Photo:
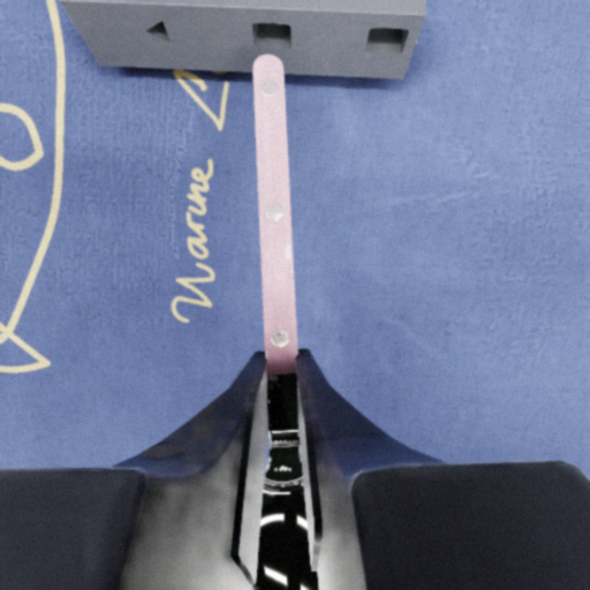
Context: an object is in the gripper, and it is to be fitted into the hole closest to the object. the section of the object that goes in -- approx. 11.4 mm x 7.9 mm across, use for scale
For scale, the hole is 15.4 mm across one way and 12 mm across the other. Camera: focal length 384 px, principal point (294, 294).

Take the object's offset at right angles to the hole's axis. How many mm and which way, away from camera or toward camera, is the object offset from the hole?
8.4 mm toward the camera.
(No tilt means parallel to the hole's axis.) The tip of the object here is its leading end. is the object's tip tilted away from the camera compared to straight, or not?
no
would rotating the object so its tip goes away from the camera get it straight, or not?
yes
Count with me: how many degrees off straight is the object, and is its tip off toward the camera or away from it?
8 degrees, toward the camera.
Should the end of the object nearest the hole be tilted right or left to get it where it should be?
right
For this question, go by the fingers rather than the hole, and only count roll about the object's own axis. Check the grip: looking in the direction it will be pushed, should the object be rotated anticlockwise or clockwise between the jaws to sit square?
It should be rotated anticlockwise between the jaws.
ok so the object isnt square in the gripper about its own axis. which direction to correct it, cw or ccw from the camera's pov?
ccw
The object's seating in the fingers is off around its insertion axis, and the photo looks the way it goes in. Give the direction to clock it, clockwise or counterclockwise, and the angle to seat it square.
counterclockwise, 5°
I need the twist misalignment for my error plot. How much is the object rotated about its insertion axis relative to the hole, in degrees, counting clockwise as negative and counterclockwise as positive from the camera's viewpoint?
-6°
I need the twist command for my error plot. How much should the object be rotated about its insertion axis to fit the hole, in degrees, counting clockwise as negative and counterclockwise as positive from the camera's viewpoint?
6°
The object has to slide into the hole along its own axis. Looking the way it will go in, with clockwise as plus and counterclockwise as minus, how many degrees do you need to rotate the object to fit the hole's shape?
-6°
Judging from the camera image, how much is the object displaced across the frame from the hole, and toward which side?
1.0 mm toward the left
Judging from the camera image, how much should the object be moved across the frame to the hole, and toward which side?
1.0 mm toward the right
